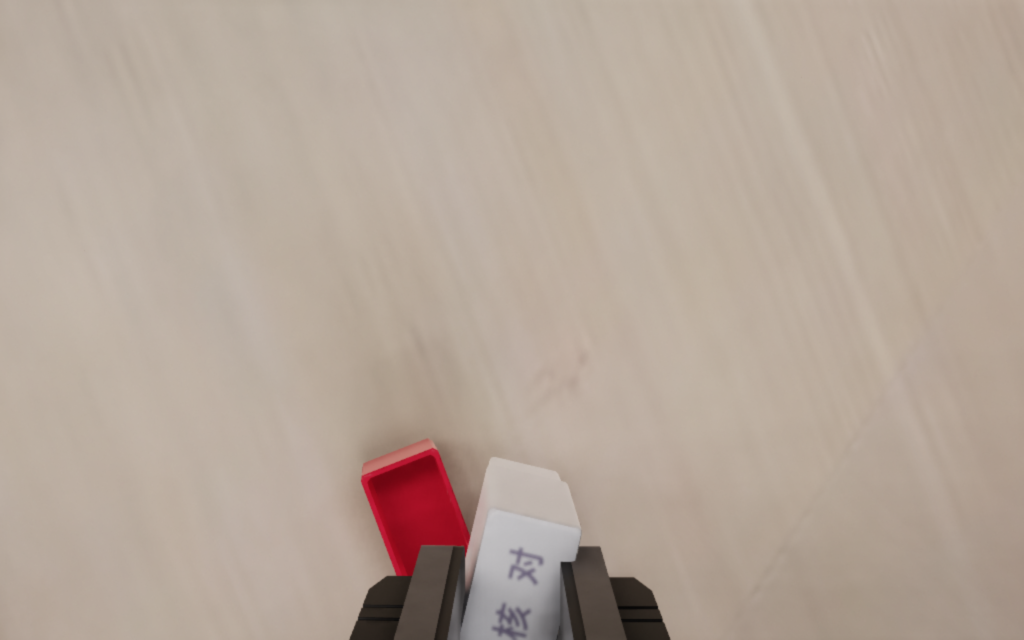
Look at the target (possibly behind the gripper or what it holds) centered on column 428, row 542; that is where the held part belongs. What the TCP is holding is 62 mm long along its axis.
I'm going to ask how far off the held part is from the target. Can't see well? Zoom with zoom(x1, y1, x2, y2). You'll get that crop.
zoom(310, 240, 710, 640)
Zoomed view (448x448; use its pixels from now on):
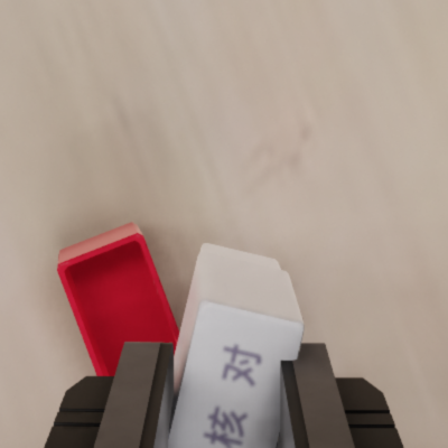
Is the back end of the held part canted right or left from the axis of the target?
left
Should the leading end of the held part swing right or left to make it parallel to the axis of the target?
left
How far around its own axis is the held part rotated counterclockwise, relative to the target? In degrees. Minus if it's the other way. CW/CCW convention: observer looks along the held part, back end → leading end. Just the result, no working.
-34
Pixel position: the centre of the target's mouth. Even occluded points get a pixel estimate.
x=132, y=338
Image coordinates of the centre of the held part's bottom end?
x=219, y=339
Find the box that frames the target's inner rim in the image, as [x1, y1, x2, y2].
[61, 237, 202, 439]
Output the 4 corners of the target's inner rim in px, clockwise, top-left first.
x=61, y=268, x=138, y=237, x=202, y=407, x=126, y=439
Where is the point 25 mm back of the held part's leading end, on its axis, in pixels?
x=220, y=370
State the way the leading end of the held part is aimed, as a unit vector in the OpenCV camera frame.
[-0.01, 0.03, 1.00]
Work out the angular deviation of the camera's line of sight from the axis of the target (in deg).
12
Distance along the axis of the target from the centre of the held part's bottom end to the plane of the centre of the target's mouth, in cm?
Can't tell exactly from nearly end-on: about 0.00 to 1.00 cm. A side view would settle it.
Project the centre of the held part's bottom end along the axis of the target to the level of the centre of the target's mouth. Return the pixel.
x=216, y=335
